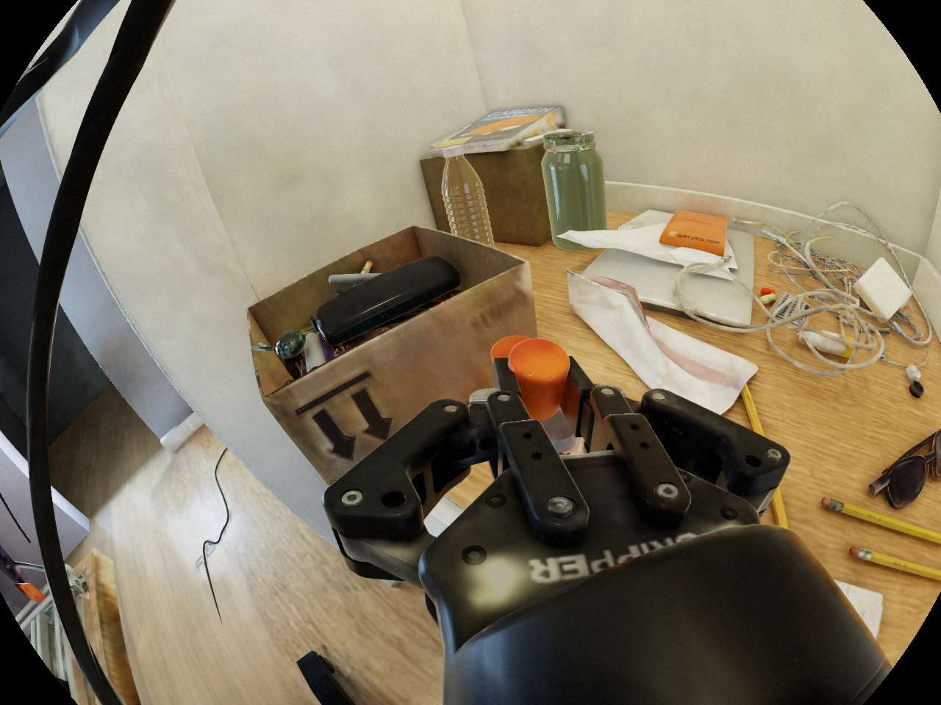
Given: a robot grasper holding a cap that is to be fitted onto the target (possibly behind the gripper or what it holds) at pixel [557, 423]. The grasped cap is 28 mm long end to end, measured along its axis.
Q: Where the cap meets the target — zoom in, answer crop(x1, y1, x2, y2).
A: crop(440, 320, 580, 460)
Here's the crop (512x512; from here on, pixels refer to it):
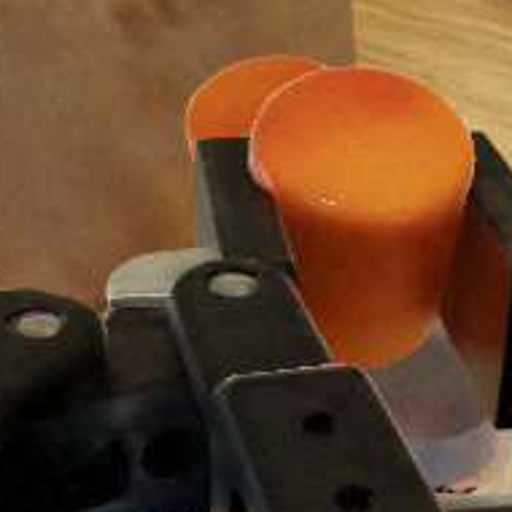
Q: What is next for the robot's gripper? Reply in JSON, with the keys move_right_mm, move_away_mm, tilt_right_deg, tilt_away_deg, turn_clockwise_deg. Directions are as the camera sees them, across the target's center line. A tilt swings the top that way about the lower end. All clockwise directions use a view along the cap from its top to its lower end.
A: {"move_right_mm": 10.8, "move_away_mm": -2.1, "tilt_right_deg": -11, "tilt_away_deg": 4, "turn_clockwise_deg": 0}
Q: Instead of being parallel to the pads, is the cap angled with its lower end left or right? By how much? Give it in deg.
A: 0 deg
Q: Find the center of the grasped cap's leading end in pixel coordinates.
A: (341, 290)
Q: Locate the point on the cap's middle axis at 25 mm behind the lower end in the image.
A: (363, 152)
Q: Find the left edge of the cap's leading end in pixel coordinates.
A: (238, 287)
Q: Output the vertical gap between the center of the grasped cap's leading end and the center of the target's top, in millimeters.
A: 17.2 mm
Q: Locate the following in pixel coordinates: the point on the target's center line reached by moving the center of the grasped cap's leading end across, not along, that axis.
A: (425, 293)
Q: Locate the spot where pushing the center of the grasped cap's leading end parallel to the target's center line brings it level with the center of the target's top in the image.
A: (351, 373)
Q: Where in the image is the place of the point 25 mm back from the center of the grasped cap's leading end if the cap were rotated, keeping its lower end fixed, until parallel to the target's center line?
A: (321, 144)
